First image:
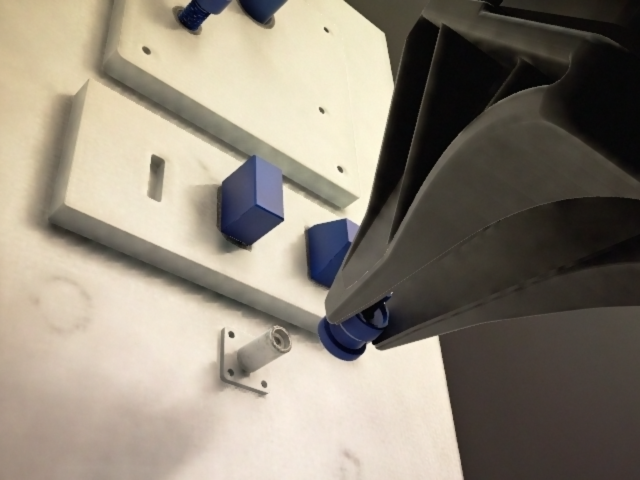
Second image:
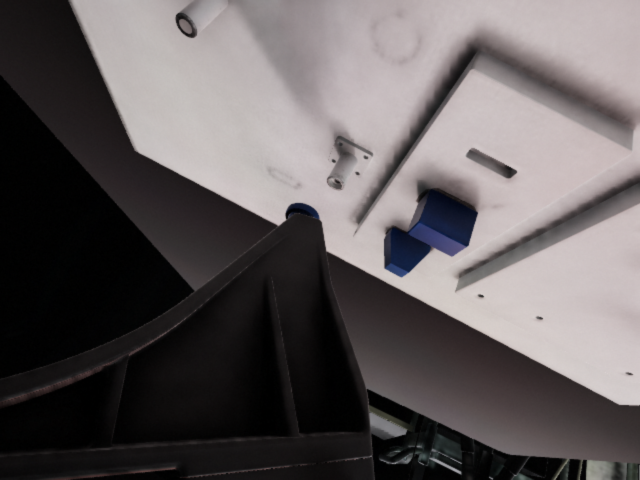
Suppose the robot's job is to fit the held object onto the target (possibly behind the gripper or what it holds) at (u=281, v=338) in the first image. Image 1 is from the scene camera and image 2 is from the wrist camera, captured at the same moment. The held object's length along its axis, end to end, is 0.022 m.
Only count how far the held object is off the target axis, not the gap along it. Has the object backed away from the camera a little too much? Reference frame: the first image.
Yes
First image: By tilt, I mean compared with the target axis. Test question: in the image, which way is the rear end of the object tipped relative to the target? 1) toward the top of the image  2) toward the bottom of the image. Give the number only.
1
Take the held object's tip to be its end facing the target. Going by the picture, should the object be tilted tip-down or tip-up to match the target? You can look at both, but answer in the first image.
tip-up
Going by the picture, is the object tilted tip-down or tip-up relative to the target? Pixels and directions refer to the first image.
tip-down
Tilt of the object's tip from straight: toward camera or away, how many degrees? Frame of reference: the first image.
Away, 3°
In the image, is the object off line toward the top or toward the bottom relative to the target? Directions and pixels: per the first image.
Toward the bottom
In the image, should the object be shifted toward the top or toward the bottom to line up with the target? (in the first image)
Toward the top
